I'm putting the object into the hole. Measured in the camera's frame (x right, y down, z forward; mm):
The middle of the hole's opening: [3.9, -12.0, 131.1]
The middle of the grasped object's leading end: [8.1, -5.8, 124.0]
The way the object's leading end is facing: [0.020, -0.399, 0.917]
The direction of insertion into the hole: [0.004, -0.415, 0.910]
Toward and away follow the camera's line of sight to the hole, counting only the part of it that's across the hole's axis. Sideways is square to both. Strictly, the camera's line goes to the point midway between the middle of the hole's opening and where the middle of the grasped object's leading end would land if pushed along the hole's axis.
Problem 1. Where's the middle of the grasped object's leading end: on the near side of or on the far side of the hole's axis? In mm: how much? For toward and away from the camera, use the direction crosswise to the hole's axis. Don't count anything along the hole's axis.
far side, 3.1 mm
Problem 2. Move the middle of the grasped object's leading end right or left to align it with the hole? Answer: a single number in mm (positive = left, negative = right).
3.9
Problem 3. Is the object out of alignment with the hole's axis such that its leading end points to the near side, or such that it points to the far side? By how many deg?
far side, 1°
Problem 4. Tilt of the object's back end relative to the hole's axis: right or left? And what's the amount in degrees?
left, 1°
